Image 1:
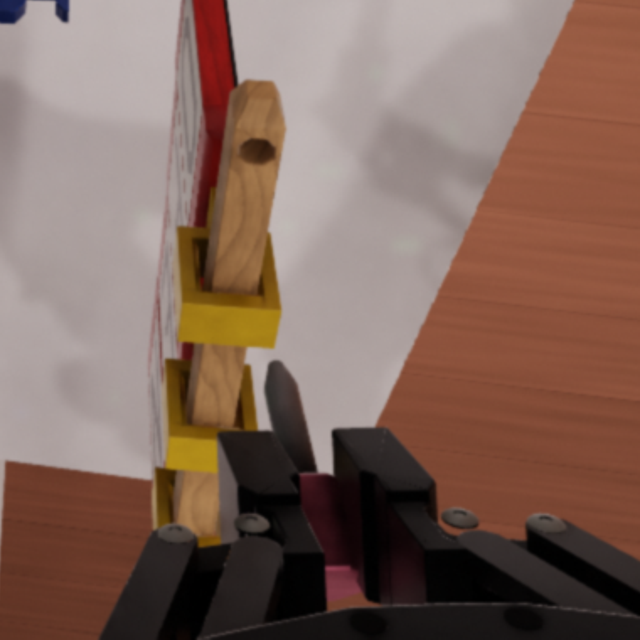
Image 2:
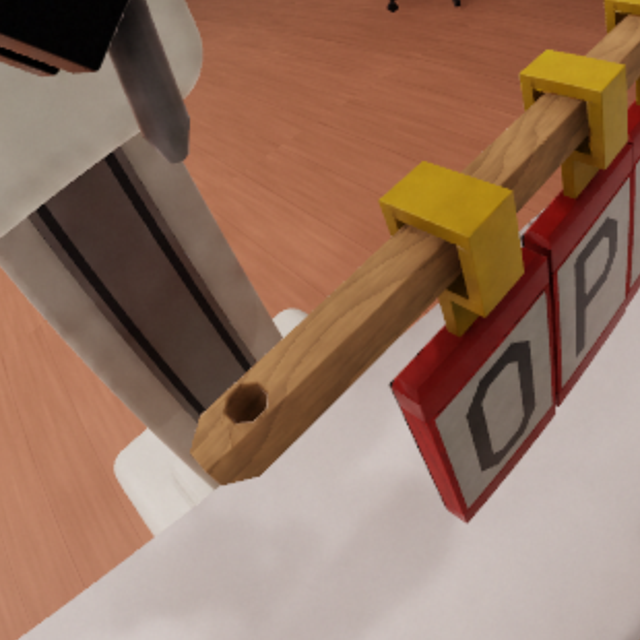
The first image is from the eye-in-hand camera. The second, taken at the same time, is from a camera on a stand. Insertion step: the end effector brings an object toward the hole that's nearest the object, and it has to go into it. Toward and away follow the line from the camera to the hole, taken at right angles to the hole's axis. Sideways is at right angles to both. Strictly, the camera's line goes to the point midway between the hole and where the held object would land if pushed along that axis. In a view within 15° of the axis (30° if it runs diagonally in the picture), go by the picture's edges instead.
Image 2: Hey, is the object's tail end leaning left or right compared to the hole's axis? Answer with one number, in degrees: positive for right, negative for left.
7

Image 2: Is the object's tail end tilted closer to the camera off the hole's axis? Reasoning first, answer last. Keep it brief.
If it were straight, the object would be seen about 65° from end-on
It's seen about 74° from end-on
Its tail end leans 74 - 65 = 9° farther from the camera, so its leading end points closer to the camera
Final answer: No

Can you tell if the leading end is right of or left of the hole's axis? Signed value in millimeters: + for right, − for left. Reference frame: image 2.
9.2

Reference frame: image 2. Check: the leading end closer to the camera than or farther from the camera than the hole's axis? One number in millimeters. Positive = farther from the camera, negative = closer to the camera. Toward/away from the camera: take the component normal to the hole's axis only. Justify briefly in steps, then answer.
Image 2: leading end at (179, 160), hole at (246, 402)
Image 1: leading end at (274, 362), hole at (256, 151)
Let g be the gap along the axis, d the offset away from image 2's camera, and s the offset to the right in image 2
s ≈ 9.2 mm
In image 2 it looks 24.7 mm out along the axis: 0.67 g + 0.74 d - 0.06 s = 24.7
In image 1 it looks -1.9 mm across the axis (right is positive): 0.91 d - 0.4 s = -1.9
Solving: g = 35.5 mm, d = 2.0 mm
Final answer: 2.0

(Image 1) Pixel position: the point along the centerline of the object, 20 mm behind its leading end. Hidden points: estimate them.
(304, 495)

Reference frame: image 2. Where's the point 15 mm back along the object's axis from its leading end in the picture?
(128, 30)

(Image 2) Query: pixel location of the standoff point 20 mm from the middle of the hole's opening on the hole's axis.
(177, 311)

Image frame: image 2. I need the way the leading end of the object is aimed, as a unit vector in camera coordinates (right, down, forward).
[0.26, 0.81, 0.53]

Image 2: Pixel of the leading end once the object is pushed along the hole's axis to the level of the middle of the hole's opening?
(293, 358)

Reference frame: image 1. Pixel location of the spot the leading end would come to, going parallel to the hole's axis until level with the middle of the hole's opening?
(251, 187)

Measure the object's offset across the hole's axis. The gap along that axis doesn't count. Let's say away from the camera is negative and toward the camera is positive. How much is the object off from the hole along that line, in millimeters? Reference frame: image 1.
-9.3 mm

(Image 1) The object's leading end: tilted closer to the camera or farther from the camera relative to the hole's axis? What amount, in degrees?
Closer, 9°
